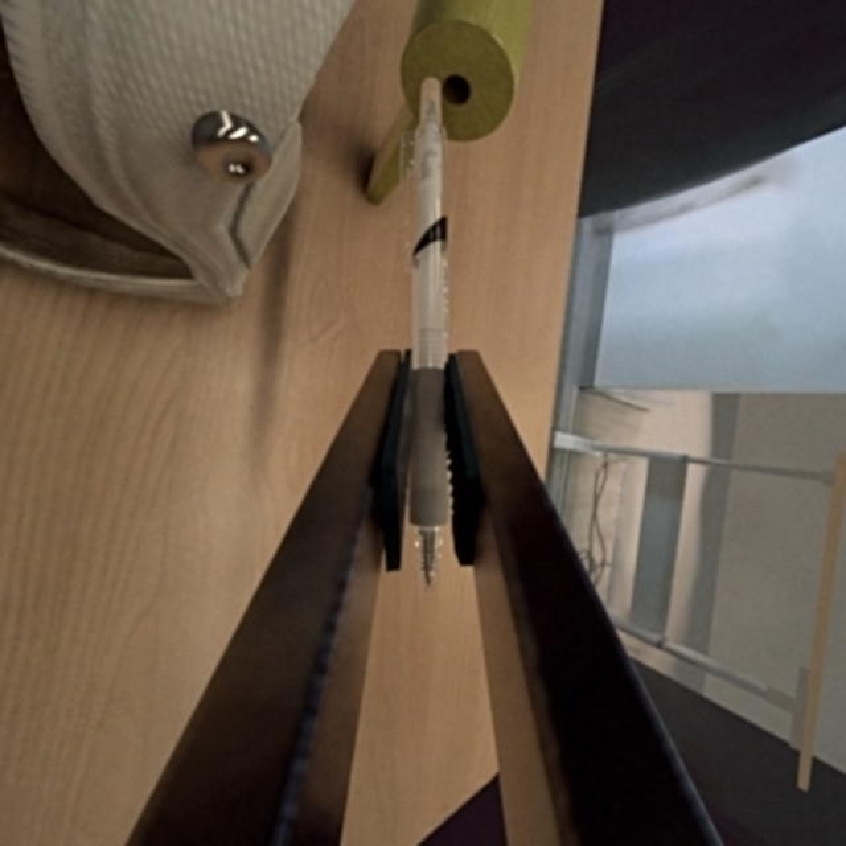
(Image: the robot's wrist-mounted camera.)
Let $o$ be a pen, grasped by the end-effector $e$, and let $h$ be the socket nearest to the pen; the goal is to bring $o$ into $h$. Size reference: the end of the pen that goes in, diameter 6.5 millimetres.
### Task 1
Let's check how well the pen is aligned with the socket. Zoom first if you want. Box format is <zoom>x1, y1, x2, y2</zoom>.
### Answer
<zoom>320, 0, 570, 250</zoom>
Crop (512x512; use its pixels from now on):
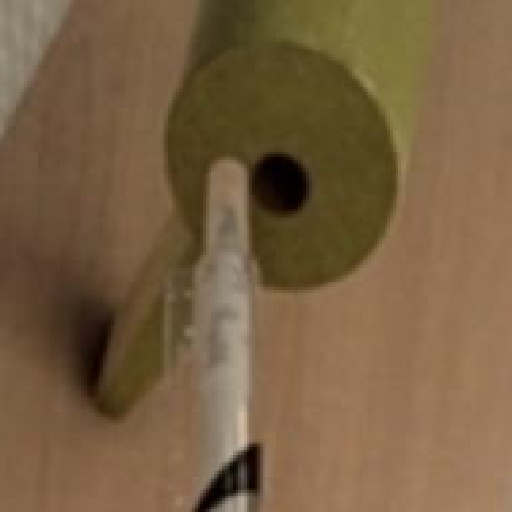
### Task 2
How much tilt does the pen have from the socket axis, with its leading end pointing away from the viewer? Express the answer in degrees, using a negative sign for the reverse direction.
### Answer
+3
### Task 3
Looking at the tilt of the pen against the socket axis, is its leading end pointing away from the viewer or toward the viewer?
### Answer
Away
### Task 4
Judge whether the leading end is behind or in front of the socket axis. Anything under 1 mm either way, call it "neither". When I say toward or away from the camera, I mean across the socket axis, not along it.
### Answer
In front
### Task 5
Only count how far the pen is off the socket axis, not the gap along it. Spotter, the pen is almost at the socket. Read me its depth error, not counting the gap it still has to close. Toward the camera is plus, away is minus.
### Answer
+6.5 mm
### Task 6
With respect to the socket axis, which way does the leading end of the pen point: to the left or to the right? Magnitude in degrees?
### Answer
12 degrees left
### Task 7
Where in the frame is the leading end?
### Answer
(227, 177)
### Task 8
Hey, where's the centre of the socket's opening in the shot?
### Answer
(279, 185)
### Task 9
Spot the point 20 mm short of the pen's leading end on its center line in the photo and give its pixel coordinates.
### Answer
(227, 302)
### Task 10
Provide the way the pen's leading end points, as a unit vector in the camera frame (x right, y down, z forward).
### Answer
[0.00, -1.00, 0.09]
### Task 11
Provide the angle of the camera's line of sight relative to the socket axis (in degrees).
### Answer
42
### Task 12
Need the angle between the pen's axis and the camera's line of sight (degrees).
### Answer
41
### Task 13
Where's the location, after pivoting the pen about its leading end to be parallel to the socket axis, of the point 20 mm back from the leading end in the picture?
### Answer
(197, 300)
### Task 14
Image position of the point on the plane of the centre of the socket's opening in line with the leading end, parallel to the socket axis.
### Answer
(240, 122)
